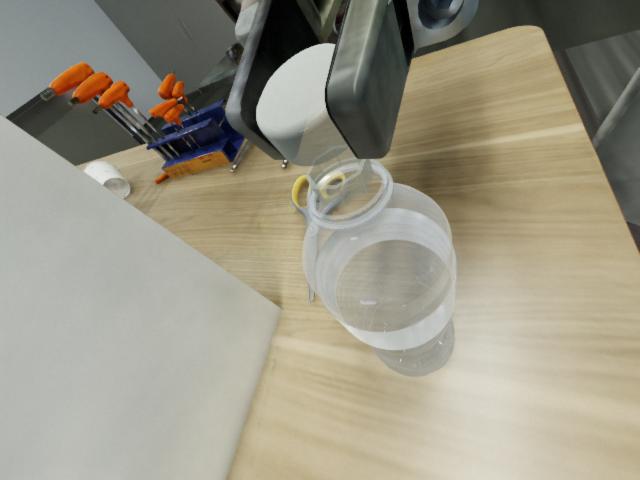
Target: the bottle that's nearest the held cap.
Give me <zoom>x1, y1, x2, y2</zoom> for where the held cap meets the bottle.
<zoom>210, 50, 400, 240</zoom>
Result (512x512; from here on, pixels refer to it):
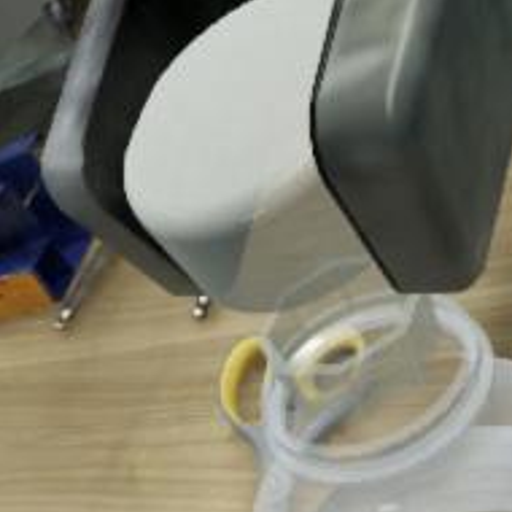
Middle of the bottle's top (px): (337, 311)
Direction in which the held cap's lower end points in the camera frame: [0.46, 0.34, 0.82]
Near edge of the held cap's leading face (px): (344, 285)
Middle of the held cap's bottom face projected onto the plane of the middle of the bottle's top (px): (351, 315)
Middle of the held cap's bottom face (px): (300, 197)

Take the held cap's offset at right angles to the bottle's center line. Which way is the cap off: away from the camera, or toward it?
toward

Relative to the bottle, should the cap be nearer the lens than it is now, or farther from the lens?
Farther
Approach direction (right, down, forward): [0.39, 0.55, 0.74]
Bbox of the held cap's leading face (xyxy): [189, 88, 431, 313]

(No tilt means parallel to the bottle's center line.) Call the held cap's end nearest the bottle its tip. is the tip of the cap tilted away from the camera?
yes
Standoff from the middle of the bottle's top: 14.6 mm

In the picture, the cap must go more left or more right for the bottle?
More left

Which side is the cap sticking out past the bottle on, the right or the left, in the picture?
right

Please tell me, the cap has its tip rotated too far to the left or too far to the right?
Too far to the right.
